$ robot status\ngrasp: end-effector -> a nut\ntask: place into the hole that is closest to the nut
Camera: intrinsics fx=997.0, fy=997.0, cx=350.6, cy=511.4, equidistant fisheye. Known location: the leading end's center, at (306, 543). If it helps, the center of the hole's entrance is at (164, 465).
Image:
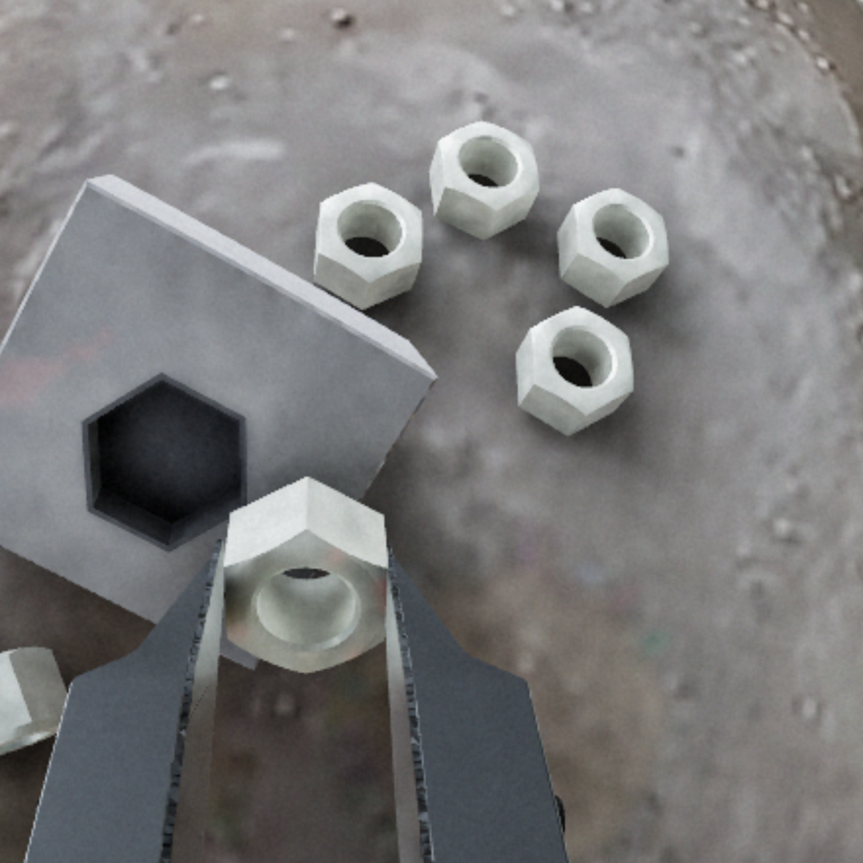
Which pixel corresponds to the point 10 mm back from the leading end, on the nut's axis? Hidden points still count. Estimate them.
(306, 590)
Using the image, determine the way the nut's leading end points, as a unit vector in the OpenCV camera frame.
[-0.03, -0.55, 0.83]
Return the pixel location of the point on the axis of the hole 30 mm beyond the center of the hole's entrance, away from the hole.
(144, 554)
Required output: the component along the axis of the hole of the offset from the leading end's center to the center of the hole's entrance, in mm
5.7 mm
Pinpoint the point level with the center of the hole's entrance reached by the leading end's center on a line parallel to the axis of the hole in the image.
(304, 527)
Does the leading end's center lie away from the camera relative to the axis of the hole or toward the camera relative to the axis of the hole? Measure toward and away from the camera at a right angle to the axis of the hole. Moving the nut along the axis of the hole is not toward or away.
Away
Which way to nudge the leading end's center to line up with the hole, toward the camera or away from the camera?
Toward
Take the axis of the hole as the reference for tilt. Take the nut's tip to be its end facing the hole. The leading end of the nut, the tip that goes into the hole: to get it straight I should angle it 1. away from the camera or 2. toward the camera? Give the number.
1
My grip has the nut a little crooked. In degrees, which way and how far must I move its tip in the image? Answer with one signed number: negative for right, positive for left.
3°
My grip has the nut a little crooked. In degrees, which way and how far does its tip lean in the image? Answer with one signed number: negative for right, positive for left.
-3°
